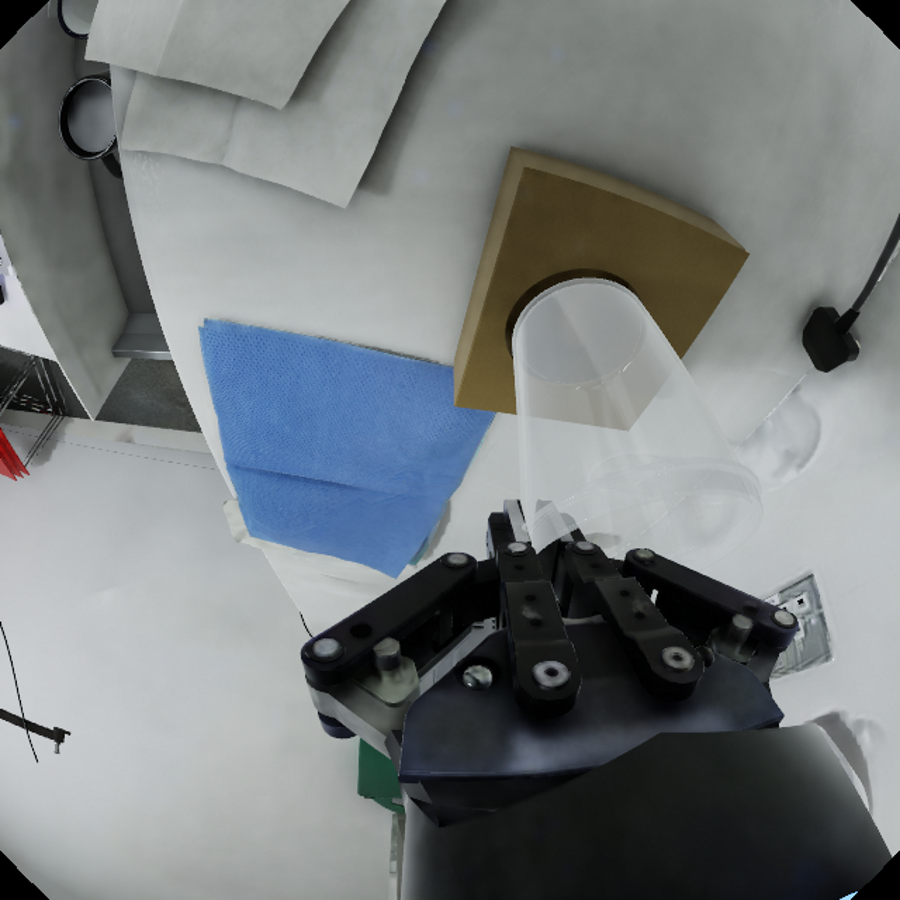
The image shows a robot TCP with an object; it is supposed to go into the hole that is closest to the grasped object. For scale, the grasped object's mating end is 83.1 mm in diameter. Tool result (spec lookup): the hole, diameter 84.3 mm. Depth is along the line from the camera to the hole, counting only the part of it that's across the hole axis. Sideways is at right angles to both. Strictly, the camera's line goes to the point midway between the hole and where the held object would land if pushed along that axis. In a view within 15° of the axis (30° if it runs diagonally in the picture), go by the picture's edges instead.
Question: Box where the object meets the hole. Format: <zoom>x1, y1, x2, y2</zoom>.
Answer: <zoom>300, 150, 750, 600</zoom>
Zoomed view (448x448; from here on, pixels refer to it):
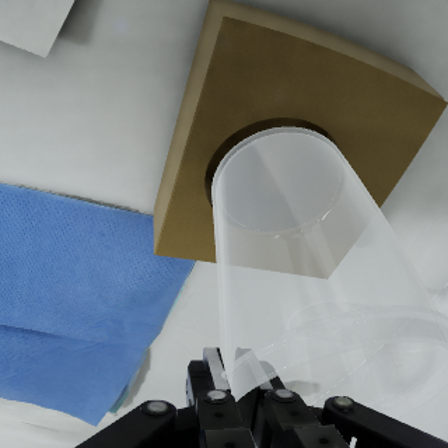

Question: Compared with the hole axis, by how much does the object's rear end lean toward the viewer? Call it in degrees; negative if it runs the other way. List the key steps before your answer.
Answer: If it were straight, the object would be seen about 41° from end-on
It's seen about 41° from end-on
Its rear end leans 41 - 41 = 0°
So: 0

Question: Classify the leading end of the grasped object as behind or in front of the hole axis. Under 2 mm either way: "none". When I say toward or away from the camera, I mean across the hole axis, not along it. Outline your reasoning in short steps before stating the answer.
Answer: Leading end at (280, 186), hole at (276, 180)
Gap along the axis ≈ 6.6 mm
Pushed straight in, it lands at (278, 179)
Its miss has a component of 1.3 px toward the viewer
Scale that way ≈ 1.32 px/mm
Offset = 1.3 / 1.32 = 1.0 mm
So: none

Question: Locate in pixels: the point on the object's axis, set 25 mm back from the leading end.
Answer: (291, 215)

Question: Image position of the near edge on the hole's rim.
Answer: (254, 122)

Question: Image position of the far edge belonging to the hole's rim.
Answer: (293, 227)

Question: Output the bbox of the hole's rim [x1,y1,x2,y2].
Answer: [204, 117, 344, 232]

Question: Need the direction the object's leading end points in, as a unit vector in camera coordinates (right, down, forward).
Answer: [0.00, -0.80, 0.60]

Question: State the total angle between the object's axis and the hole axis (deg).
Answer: 1
